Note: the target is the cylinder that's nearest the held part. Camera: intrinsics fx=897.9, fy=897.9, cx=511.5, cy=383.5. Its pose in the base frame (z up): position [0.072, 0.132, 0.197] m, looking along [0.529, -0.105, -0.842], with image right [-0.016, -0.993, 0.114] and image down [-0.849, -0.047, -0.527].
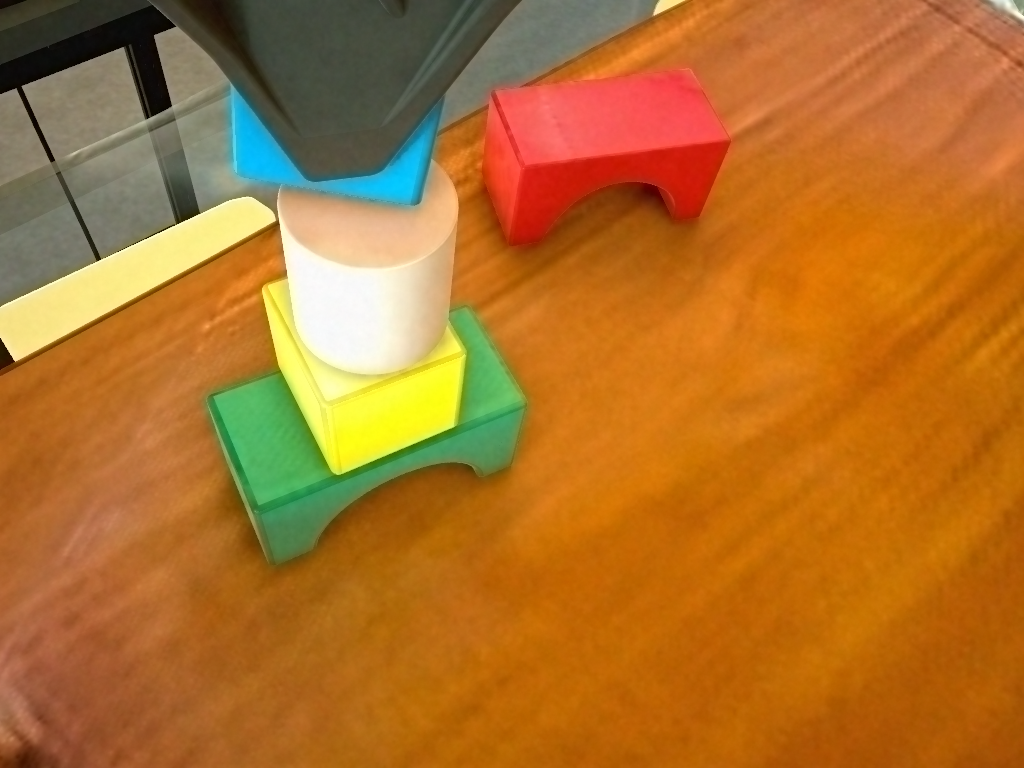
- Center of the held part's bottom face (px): [338, 124]
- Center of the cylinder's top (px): [369, 199]
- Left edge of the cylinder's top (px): [276, 200]
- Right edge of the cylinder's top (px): [459, 198]
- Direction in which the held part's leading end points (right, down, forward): [-0.23, 0.47, 0.85]
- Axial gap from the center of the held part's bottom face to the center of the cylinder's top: 3.4 mm
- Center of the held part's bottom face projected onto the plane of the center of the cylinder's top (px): [339, 140]
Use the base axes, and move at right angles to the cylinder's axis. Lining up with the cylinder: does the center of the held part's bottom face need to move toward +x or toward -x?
-x
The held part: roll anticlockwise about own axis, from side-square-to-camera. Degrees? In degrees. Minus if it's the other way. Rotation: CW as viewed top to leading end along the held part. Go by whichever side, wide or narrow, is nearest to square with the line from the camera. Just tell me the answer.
-2
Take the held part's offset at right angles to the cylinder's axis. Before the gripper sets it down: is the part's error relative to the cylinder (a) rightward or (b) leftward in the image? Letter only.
b
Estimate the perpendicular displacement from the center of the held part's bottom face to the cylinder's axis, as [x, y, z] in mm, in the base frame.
[-12.7, -5.8, 0.0]
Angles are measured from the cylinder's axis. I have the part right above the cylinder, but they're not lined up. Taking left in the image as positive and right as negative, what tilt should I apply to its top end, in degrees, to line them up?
7°
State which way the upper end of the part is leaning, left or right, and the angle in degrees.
Right, 7 degrees
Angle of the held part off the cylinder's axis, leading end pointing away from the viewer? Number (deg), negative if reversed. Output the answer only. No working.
4
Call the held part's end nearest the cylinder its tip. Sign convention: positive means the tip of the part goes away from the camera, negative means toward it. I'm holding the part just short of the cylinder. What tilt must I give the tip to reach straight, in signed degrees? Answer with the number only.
-4
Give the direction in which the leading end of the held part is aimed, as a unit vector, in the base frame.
[0.05, 0.12, -0.99]
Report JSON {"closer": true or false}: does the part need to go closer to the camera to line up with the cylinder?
{"closer": true}
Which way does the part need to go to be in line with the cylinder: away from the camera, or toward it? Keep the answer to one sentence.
It needs to go toward the camera.
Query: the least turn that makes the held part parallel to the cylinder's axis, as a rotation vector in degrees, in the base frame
[-7, 3, 0]
